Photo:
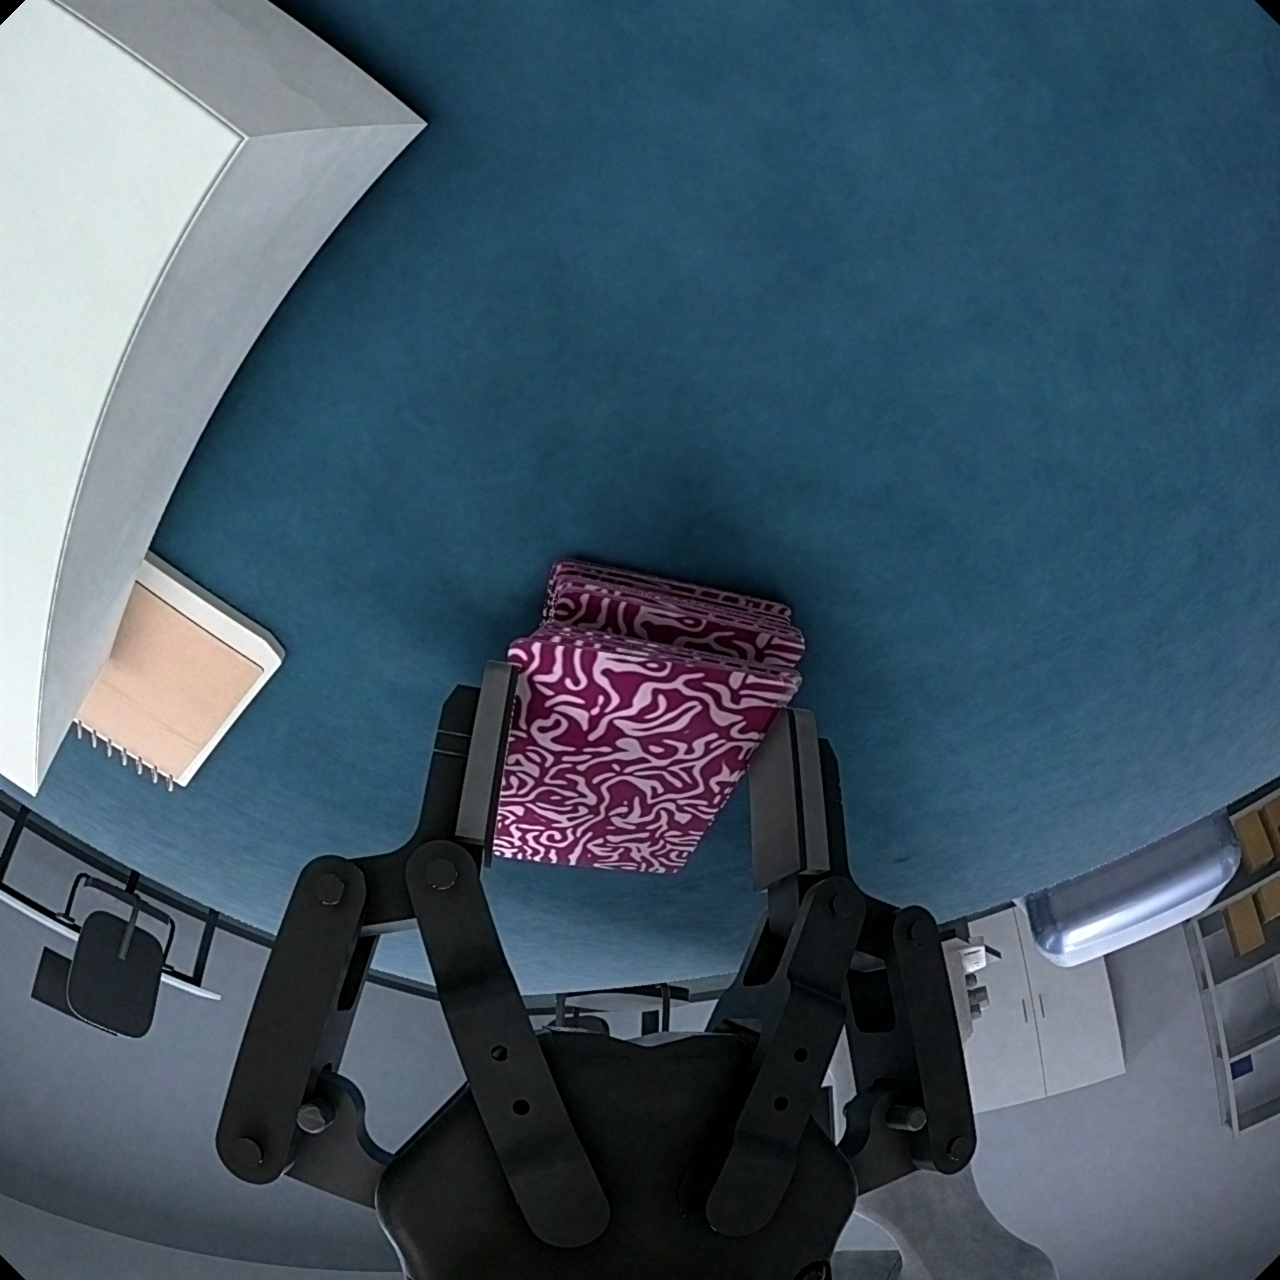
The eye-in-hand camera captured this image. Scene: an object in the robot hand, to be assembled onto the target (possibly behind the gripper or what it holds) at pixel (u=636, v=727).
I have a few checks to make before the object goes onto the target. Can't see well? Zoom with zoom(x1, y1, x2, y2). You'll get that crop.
zoom(390, 460, 920, 990)
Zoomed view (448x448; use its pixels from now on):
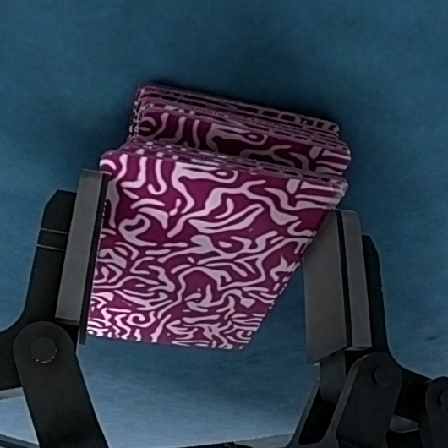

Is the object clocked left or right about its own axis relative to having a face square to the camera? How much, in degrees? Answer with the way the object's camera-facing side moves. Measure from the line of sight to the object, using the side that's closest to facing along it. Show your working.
Across its leading end, its midline runs from (100, 249) to (289, 276)
Square to the camera, that would run from (100, 264) to (295, 262)
So it's rolled about 15° right
So: 15° right

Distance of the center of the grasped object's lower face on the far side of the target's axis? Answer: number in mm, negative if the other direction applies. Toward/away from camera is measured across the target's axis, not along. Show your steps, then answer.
Leading end at (198, 264), target at (207, 226)
Gap along the axis ≈ 14.7 mm
Pushed straight on, it lands at (199, 223)
Its miss has a component of 2.1 px closer to the camera
Scale that way ≈ 1.8 px/mm
Offset = 2.1 / 1.8 = 1.2 mm
So: -1.2

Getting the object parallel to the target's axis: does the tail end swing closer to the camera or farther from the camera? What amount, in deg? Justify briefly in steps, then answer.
If it were straight, the object would be seen about 60° from end-on
It's seen about 54° from end-on
Its tail end leans 60 - 54 = 6° closer to the camera, so its leading end points farther from the camera
So: 6° farther

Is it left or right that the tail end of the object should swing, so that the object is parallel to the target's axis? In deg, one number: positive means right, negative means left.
-2

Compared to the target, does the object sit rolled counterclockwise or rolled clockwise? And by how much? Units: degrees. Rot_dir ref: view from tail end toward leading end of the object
1° counterclockwise

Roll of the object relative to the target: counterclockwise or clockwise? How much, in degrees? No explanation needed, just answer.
1° counterclockwise

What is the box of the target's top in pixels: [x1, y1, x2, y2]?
[101, 107, 356, 297]

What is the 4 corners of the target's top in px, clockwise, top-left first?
(142, 107), (356, 155), (248, 297), (101, 274)

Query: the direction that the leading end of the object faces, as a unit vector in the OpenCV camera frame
[-0.02, -0.66, 0.75]

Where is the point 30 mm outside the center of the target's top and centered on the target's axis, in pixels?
(205, 313)

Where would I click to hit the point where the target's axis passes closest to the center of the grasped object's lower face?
(206, 267)
